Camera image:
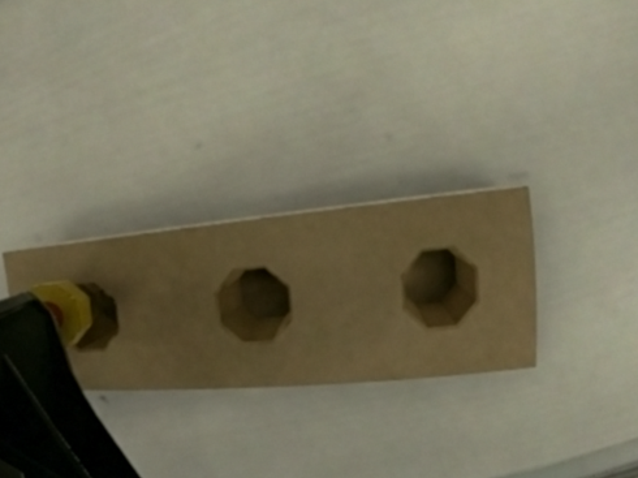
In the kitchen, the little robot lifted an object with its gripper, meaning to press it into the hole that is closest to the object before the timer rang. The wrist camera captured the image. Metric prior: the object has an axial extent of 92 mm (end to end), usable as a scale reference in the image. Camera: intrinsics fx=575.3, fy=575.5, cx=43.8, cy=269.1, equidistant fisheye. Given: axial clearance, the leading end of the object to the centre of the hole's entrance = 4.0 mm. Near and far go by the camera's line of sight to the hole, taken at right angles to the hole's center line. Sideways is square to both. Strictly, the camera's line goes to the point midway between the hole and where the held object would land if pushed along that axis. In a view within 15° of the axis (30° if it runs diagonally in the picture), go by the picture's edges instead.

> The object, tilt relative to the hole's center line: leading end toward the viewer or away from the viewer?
away
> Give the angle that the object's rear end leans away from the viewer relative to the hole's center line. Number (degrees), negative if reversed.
-10
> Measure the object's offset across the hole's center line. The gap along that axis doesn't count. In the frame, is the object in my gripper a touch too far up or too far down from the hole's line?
up
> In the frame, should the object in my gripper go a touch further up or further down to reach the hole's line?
down
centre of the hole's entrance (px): (86, 318)
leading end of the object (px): (76, 306)
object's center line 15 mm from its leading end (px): (62, 311)
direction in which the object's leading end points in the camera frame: [0.35, -0.07, 0.93]
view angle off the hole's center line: 29°
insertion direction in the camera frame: [0.51, -0.13, 0.85]
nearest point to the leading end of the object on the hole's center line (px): (81, 320)
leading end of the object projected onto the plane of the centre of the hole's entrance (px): (81, 304)
